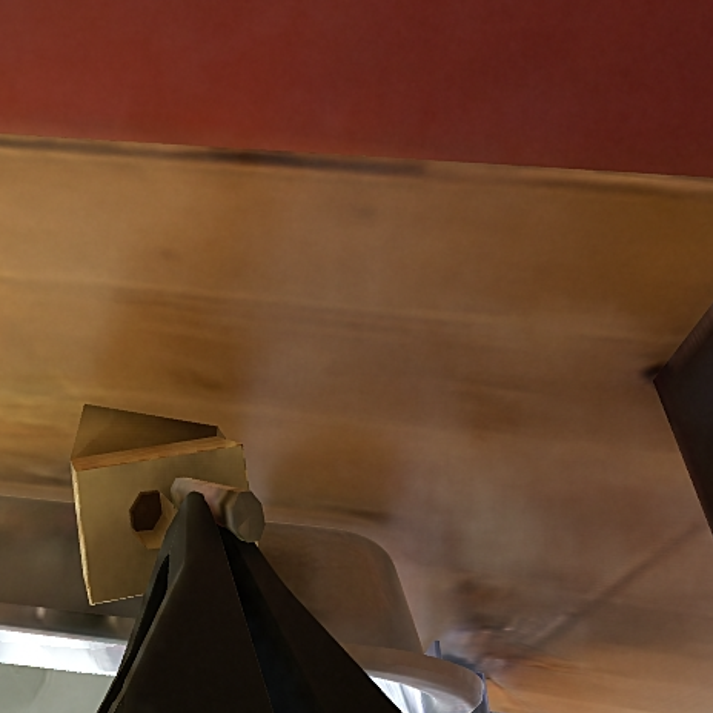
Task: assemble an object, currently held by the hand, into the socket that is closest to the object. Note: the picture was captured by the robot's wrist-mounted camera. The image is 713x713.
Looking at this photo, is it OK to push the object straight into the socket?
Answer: Not yet. Swing the object's back end 3° left and 4° down in the image, pivoting on its leading end. Shift the object 6.7 mm left and 6.7 mm down in the image. Then push it straight in.

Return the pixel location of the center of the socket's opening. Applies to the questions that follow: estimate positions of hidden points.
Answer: (153, 519)

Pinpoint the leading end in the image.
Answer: (182, 495)

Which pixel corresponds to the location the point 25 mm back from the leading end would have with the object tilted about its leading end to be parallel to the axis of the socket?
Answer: (204, 512)
